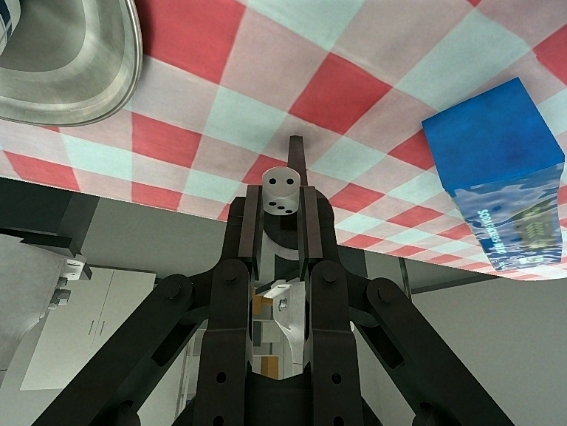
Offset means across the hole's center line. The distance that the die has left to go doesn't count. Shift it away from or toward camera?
Toward
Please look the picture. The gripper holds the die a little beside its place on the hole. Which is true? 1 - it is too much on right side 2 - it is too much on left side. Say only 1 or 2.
2
